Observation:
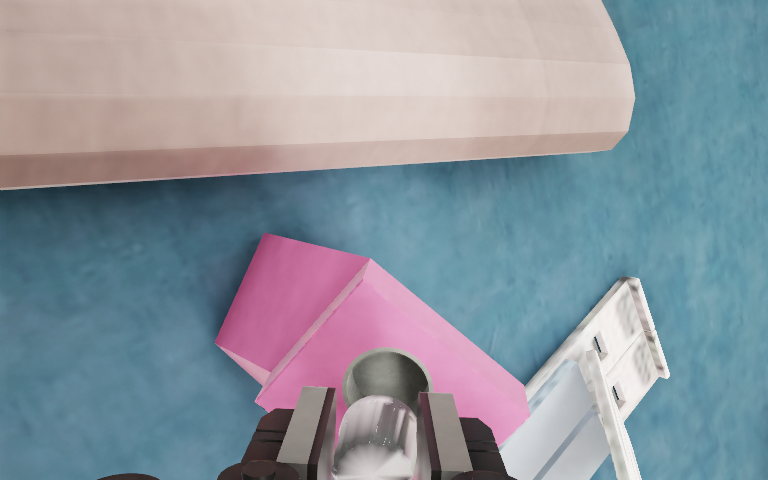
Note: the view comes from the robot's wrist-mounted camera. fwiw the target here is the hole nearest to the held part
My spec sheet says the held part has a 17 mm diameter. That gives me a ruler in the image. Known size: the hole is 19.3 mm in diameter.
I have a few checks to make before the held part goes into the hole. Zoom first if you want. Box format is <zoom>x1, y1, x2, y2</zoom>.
<zoom>300, 260, 520, 480</zoom>
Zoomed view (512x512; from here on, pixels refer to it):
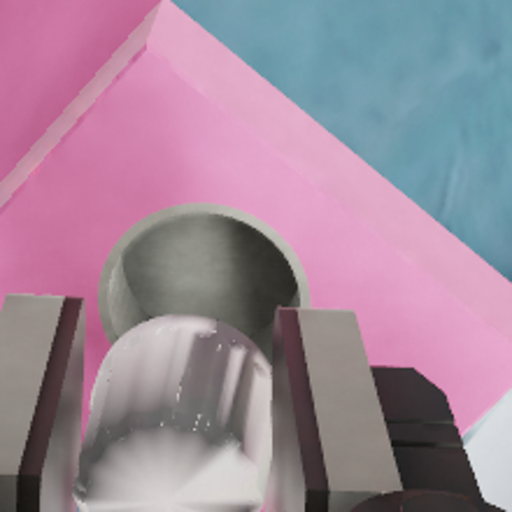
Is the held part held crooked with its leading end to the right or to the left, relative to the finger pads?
right
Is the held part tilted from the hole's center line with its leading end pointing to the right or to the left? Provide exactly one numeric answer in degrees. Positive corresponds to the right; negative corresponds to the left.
0.6
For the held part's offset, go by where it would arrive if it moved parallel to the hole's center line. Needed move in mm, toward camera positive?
1.6 mm
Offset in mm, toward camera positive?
-1.6 mm
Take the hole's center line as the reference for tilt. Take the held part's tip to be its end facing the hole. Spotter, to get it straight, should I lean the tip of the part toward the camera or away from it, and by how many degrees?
Toward the camera, 2.8°
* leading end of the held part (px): [187, 402]
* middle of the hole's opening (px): [203, 302]
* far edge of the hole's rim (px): [187, 388]
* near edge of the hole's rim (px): [220, 214]
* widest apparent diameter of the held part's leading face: 188 px
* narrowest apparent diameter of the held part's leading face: 172 px
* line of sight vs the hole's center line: 25.9°
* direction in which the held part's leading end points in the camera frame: [0.09, -0.20, 0.98]
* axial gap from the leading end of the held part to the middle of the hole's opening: 17.3 mm
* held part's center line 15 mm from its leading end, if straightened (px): [170, 491]
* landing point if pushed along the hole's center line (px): [202, 317]
